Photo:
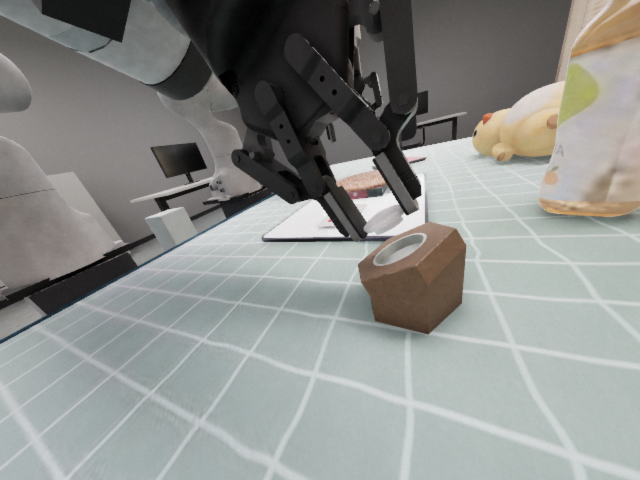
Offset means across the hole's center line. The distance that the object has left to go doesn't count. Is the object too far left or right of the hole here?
right
